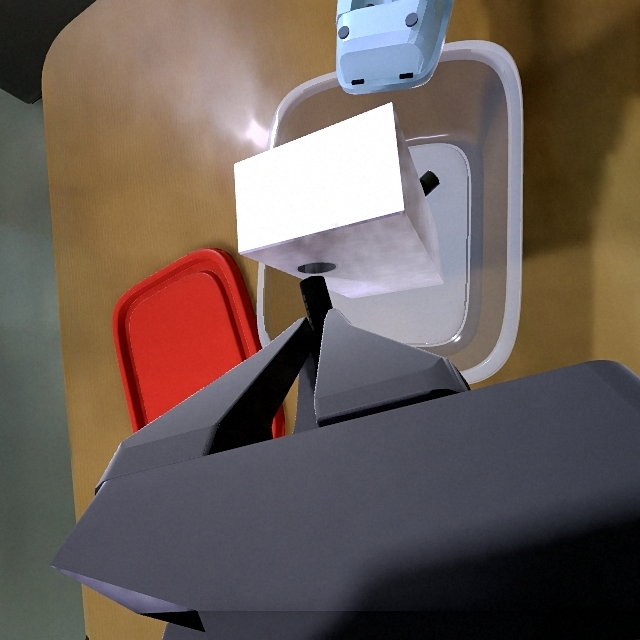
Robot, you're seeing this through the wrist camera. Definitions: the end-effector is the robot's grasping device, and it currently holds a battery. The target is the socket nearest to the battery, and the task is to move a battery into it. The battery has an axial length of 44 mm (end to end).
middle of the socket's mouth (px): [316, 268]
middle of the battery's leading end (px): [310, 277]
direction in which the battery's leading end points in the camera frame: [-0.26, -0.94, 0.21]
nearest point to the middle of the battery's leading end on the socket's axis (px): [317, 276]
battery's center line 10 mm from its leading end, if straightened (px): [312, 302]
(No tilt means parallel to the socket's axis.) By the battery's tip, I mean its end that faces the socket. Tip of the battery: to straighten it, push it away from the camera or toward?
Toward
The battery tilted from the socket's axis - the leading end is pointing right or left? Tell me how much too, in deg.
11 degrees left
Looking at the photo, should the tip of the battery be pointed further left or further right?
It should be pointed further right.
